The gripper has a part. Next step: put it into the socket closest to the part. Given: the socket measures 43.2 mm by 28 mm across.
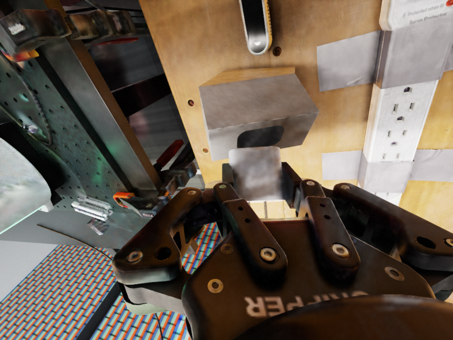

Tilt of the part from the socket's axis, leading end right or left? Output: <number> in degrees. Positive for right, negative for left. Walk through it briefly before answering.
Leading end at (253, 152)
50 mm back along its center line: (257, 212)
If it were straight, that would be at (273, 207)
The difference has a component of 17.3 px left
At about 1.33 px/mm, that's 17.3 / 1.33 = 13.0 mm
Its tail end leans asin(13.0 / 50) = 15° that way, so its leading end points right
Final answer: 15

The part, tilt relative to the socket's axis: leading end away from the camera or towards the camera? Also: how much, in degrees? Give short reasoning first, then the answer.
If it were straight, the part would be seen about 58° from end-on
It's seen about 72° from end-on
Its tail end leans 72 - 58 = 14° away from the camera, so its leading end points towards the camera
Final answer: towards, 14°

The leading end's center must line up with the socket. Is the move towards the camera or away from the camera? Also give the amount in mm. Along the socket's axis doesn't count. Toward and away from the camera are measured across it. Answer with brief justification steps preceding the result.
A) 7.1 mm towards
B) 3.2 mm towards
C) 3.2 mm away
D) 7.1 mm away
Leading end at (253, 152), socket at (260, 138)
Gap along the axis ≈ 15.7 mm
Pushed straight in, it lands at (248, 138)
Its miss has a component of 4.7 px towards the camera
Scale that way ≈ 0.66 px/mm
Offset = 4.7 / 0.66 = 7.1 mm
Final answer: D

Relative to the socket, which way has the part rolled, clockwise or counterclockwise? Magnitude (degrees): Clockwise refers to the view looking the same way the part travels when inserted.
counterclockwise, 6°

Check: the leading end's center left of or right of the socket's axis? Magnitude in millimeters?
left, 9.3 mm

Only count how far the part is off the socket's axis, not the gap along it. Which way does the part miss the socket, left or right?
left

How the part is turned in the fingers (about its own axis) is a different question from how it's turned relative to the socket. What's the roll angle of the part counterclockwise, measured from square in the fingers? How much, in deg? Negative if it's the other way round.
6
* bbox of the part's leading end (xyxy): [228, 146, 279, 157]
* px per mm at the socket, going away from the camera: 0.6
